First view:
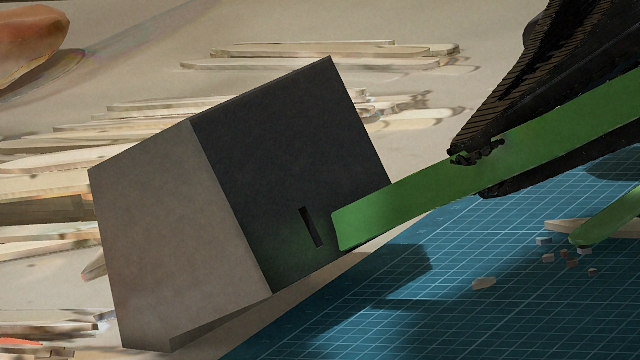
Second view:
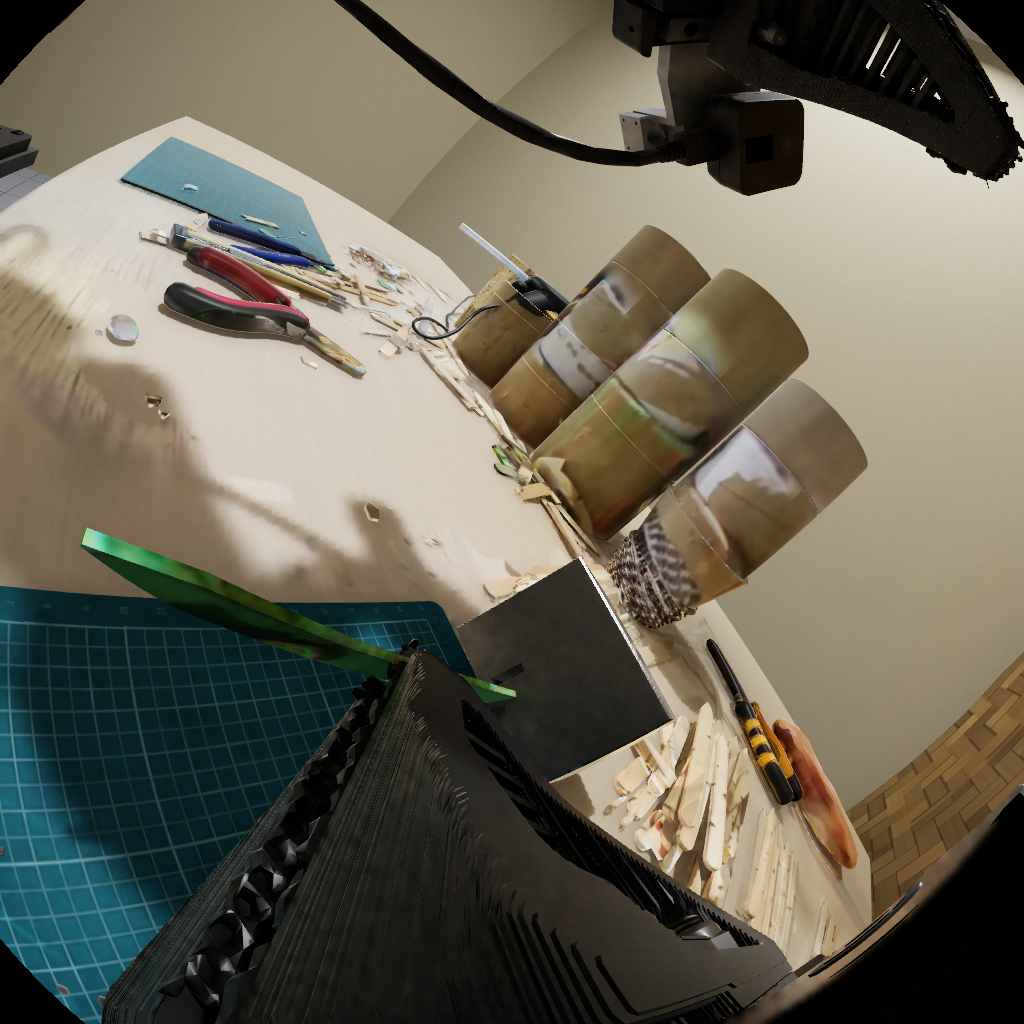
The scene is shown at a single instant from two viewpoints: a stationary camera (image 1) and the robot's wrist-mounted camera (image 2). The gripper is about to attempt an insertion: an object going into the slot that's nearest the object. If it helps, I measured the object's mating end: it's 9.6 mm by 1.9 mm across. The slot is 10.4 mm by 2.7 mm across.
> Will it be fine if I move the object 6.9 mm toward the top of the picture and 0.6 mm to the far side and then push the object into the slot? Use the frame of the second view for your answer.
Not yet. Roll the object 15 degrees counterclockwise, as seen from its tail end. Then make that move, and guide it straight in.
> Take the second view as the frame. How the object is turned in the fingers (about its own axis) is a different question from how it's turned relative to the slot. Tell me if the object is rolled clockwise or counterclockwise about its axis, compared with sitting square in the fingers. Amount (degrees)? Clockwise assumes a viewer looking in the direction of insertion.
clockwise, 24 degrees
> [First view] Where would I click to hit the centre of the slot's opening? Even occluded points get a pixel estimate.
(311, 227)
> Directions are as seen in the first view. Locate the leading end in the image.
(337, 232)
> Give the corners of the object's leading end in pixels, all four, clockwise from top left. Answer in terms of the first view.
(329, 213), (334, 213), (345, 250), (340, 251)
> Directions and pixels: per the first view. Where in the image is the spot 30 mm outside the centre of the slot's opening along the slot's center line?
(399, 188)
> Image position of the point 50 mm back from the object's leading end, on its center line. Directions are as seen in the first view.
(485, 163)
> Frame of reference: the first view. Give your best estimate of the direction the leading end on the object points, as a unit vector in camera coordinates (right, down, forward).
[-0.65, 0.32, 0.68]
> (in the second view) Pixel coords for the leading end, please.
(501, 697)
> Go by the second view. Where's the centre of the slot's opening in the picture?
(507, 674)
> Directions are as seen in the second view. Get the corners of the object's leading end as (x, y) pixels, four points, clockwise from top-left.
(486, 697), (516, 691), (517, 697), (487, 703)
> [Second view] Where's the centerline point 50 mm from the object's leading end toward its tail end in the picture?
(404, 671)
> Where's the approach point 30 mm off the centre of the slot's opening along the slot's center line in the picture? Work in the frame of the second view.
(460, 659)
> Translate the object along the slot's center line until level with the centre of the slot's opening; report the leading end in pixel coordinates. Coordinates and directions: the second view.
(503, 697)
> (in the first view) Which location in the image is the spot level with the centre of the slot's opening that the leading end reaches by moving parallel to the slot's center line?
(332, 234)
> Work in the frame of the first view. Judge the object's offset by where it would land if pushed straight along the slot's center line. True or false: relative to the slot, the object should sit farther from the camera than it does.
False
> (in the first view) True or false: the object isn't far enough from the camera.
False
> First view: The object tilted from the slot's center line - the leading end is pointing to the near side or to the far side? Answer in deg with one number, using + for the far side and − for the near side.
1
